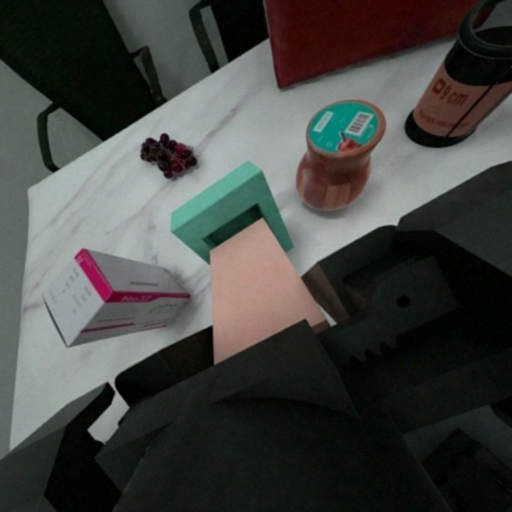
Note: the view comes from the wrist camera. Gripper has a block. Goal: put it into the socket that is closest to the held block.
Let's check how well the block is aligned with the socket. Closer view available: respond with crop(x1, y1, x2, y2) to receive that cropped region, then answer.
crop(150, 170, 340, 360)
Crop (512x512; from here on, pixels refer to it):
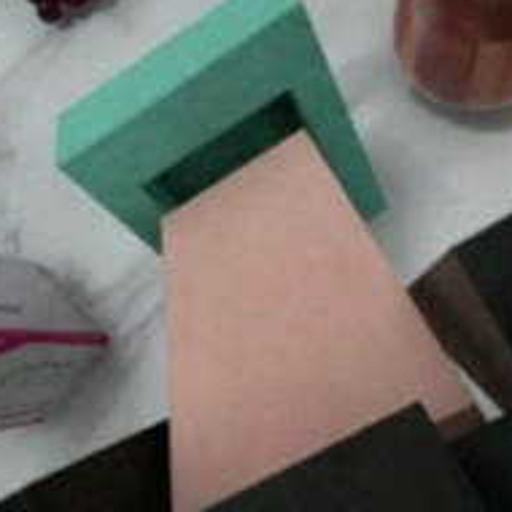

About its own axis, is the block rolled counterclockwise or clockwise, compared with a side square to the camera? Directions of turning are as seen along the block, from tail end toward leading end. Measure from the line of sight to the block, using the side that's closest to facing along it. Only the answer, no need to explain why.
counterclockwise

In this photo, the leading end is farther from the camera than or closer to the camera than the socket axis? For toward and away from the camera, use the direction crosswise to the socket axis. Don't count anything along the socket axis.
farther

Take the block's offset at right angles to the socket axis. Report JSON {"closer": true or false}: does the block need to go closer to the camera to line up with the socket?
{"closer": true}

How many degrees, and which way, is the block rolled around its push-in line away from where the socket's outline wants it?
2° counterclockwise.

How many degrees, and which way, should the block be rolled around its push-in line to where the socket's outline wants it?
2° clockwise.

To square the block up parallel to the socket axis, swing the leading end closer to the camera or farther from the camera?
closer

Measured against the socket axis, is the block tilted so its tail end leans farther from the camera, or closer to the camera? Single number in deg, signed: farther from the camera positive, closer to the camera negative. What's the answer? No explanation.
-5

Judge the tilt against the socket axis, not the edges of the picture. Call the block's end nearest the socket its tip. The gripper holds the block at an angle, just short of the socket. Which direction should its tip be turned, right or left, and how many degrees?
Left, 5 degrees

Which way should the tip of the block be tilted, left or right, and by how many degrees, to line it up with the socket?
Left, 5 degrees
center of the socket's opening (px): [256, 193]
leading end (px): [271, 225]
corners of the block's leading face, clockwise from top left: [159, 218], [303, 125], [366, 230], [247, 301]
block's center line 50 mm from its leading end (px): [307, 324]
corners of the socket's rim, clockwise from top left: [138, 186], [292, 85], [349, 198], [228, 274]
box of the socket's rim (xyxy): [138, 85, 349, 274]
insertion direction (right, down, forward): [-0.34, -0.63, 0.70]
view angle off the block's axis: 39 degrees
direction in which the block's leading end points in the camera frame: [-0.24, -0.61, 0.76]
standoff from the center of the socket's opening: 7 mm
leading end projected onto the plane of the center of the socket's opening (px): [266, 213]
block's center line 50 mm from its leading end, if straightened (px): [324, 325]
